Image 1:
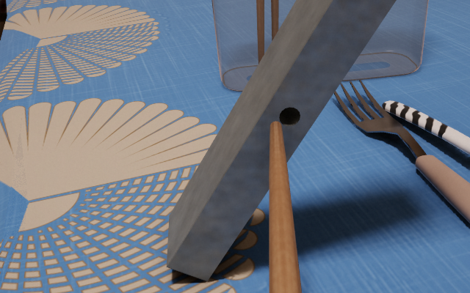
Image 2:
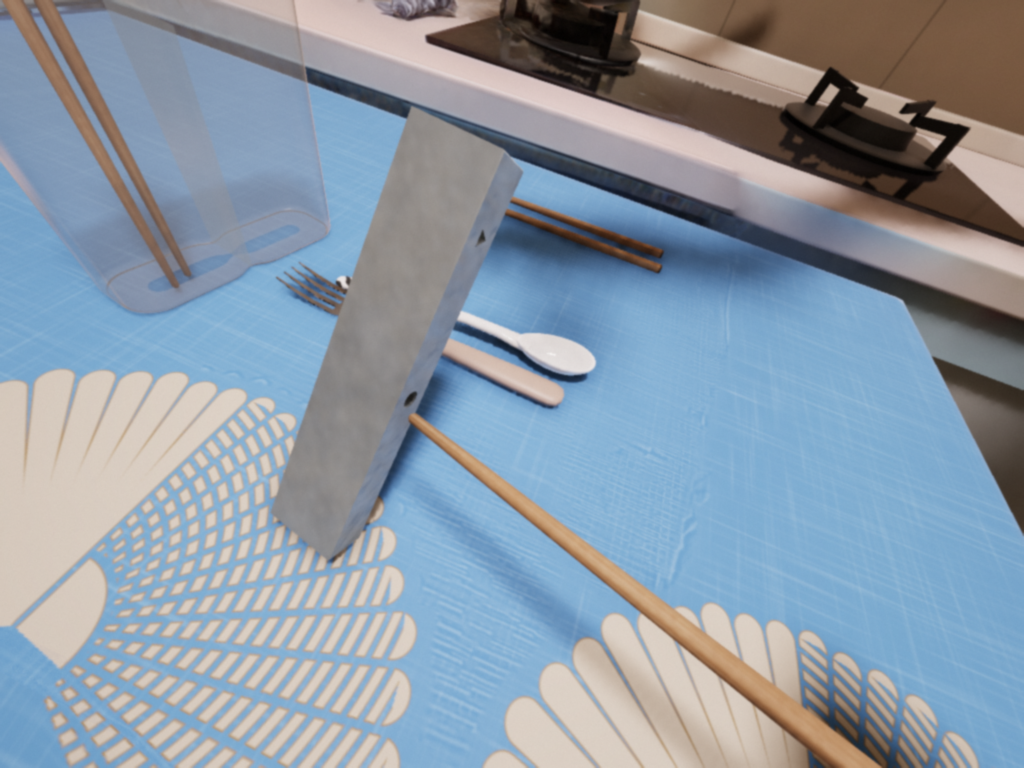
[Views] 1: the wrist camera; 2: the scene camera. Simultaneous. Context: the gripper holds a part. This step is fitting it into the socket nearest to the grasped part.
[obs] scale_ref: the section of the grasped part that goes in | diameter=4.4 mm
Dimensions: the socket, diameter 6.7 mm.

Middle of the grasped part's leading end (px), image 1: (275, 125)
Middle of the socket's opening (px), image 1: (289, 116)
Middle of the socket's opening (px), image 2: (410, 399)
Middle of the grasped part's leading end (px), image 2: (410, 416)
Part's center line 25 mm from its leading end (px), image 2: (464, 458)
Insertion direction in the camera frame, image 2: [-0.83, -0.51, 0.21]
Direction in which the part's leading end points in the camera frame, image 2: [-0.78, -0.51, 0.36]
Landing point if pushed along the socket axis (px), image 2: (400, 409)
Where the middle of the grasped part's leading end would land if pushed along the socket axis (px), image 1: (273, 119)

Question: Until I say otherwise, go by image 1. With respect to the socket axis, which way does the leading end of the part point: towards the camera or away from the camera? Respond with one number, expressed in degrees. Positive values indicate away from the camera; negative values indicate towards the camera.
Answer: 7.4

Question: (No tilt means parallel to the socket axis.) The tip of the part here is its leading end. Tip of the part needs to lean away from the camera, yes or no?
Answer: No
